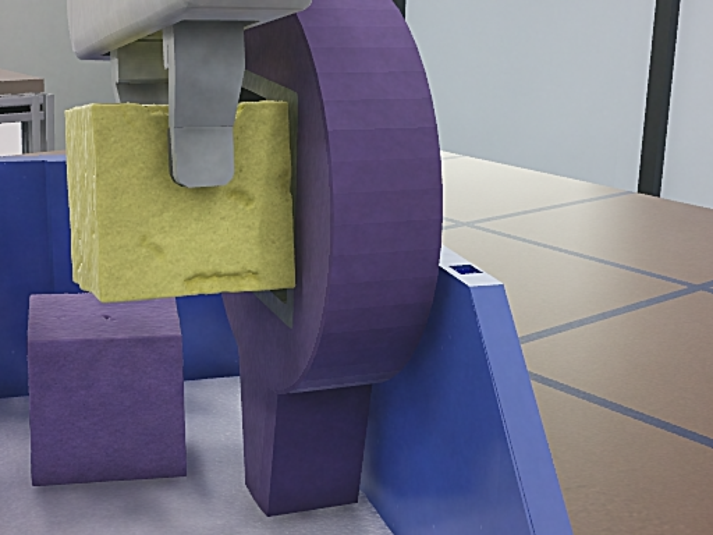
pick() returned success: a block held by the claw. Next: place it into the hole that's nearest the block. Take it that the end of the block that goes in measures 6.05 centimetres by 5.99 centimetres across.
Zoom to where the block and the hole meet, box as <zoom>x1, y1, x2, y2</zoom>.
<zoom>50, 30, 430, 410</zoom>
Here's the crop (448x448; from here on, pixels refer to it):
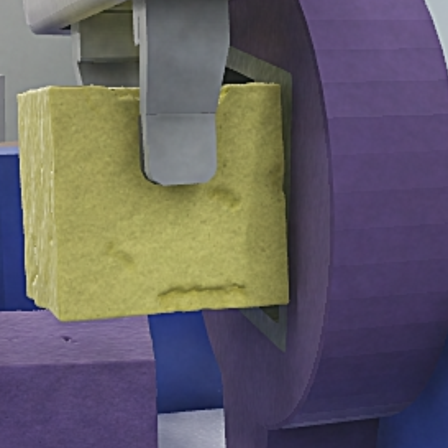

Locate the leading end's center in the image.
(254, 190)

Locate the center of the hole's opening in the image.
(245, 187)

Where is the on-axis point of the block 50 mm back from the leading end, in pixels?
(81, 198)

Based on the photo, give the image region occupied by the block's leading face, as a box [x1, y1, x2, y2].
[221, 81, 291, 305]

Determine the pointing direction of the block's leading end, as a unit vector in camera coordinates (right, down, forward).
[0.93, -0.07, 0.36]

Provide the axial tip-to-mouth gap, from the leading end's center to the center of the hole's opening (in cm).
0.1 cm

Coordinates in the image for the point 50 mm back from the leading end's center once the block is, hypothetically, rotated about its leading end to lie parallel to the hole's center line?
(81, 199)

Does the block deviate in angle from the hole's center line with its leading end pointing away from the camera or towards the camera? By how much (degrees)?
Towards, 0.3 degrees

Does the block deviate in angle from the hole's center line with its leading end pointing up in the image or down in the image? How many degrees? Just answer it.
Down, 0.2 degrees

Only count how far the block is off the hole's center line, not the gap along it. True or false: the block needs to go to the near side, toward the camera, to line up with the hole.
False

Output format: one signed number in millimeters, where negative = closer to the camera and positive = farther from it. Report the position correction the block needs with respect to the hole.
13

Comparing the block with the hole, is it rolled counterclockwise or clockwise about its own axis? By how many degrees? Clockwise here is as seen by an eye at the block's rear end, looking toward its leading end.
Counterclockwise, 10.2 degrees

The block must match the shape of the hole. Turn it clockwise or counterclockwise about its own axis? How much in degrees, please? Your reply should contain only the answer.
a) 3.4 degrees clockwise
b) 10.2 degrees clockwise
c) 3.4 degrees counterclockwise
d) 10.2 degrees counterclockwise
b

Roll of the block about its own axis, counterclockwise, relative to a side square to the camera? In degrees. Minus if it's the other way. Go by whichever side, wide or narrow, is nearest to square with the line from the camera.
-3.0

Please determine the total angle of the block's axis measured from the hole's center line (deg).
0.4 degrees
